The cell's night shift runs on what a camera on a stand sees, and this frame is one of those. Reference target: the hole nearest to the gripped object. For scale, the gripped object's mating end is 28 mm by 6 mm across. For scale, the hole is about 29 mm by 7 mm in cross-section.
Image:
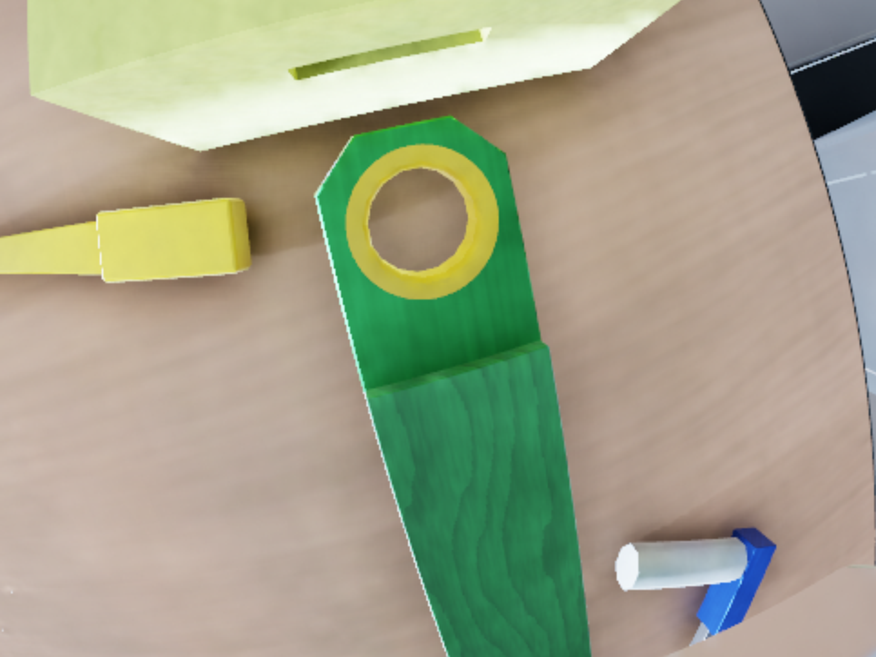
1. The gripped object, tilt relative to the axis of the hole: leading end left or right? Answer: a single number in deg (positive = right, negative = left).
0.4
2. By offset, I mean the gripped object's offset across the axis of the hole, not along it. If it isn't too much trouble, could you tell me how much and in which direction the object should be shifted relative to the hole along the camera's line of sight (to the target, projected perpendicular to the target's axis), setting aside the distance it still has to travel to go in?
3 mm toward the camera
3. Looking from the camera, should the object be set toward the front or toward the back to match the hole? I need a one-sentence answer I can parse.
It should be set toward the front.
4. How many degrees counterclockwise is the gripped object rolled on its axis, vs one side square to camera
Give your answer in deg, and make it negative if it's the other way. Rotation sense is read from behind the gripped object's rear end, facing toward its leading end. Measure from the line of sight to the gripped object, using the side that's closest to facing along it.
-9.8
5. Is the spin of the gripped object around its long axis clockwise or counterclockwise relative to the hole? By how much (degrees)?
Clockwise, 7.8°
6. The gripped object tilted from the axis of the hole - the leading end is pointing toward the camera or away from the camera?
Toward
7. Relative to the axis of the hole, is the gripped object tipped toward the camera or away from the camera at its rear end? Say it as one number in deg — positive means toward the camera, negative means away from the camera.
-6.0
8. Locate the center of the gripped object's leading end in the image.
[399, 126]
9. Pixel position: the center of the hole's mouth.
[390, 53]
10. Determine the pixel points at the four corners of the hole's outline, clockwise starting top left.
[286, 69], [492, 26], [484, 41], [295, 80]
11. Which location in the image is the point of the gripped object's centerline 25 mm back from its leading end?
[435, 292]
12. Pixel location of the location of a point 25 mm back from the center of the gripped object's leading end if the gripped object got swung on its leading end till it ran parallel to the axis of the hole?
[437, 296]
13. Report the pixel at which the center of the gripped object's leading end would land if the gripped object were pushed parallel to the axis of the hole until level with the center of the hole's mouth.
[385, 59]
